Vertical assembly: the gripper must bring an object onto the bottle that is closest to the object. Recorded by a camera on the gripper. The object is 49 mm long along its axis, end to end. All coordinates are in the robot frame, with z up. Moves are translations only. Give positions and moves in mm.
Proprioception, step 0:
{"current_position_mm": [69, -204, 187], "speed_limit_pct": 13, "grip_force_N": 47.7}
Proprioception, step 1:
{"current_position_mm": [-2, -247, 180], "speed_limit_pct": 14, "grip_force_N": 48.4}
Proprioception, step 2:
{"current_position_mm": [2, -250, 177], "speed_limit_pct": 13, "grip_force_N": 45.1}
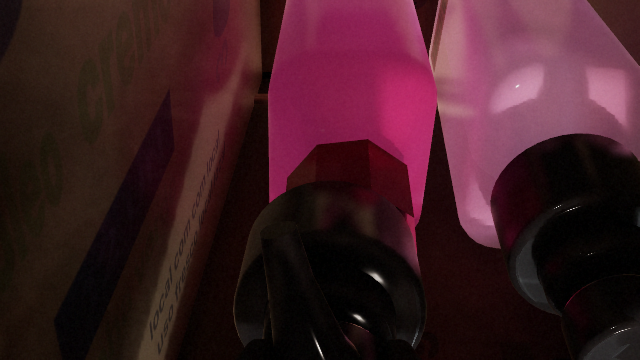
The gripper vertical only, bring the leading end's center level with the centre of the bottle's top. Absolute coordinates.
[2, -250, 173]
